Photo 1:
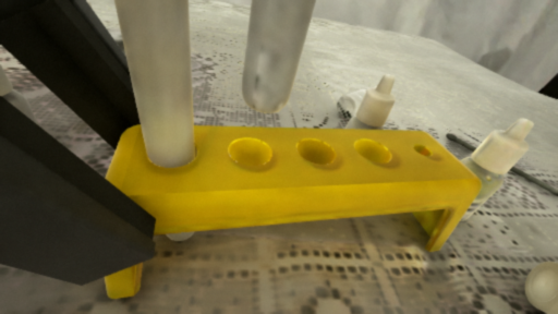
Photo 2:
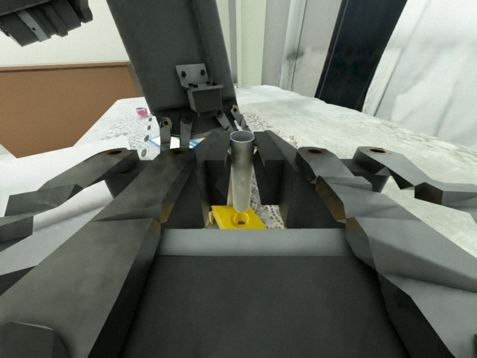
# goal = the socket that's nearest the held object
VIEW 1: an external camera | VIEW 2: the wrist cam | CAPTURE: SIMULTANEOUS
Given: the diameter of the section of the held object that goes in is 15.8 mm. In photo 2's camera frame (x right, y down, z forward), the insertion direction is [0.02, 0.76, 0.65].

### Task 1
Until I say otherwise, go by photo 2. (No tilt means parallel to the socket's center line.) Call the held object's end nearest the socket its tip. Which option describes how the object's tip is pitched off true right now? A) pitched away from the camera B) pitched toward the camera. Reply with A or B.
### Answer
A
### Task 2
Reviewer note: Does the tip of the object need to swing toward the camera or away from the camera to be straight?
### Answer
The tip needs to swing 2° toward the camera.
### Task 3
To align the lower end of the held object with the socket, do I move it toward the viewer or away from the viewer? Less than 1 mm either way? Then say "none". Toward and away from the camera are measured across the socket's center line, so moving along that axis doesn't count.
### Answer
away
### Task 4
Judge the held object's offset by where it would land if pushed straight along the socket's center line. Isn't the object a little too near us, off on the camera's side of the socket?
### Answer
Yes
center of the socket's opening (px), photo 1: [250, 150]
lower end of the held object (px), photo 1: [263, 105]
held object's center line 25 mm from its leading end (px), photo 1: [279, 24]
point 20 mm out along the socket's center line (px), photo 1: [257, 103]
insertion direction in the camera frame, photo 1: [-0.18, 0.76, 0.62]
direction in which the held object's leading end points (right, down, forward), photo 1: [-0.21, 0.76, 0.61]
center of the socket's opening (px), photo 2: [241, 218]
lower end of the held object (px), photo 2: [241, 207]
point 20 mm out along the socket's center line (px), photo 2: [240, 206]
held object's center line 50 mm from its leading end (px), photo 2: [241, 167]
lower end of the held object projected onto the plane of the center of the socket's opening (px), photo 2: [241, 219]
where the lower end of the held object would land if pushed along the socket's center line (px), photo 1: [256, 151]
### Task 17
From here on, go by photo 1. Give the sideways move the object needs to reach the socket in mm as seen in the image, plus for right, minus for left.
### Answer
-2 mm
